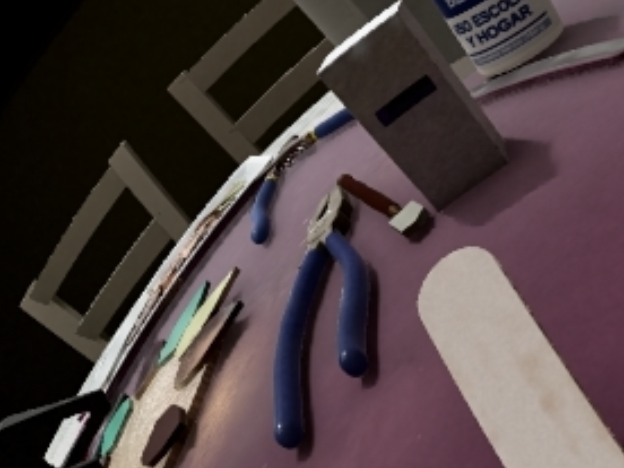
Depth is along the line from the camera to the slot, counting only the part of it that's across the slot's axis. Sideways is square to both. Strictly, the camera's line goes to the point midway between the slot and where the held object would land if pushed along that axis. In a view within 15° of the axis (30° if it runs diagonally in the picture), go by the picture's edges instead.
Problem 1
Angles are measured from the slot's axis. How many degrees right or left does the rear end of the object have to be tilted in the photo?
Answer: 18.2° left.
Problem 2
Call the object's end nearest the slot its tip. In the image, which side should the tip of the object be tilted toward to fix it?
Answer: Right
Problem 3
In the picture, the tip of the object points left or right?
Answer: left
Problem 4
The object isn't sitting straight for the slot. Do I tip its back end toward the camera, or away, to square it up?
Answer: Toward
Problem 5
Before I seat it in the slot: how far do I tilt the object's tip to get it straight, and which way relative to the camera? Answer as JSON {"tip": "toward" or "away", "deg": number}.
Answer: {"tip": "away", "deg": 13.3}
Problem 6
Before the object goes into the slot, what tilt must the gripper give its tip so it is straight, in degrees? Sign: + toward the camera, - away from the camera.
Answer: -13.3°
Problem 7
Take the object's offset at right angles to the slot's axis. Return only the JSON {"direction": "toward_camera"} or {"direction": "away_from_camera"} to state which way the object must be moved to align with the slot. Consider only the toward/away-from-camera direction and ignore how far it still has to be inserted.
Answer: {"direction": "away_from_camera"}
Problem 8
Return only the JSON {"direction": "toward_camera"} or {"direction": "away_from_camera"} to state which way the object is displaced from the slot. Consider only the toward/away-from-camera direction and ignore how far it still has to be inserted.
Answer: {"direction": "toward_camera"}
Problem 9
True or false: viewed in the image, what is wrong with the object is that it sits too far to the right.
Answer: True
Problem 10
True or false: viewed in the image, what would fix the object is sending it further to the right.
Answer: False
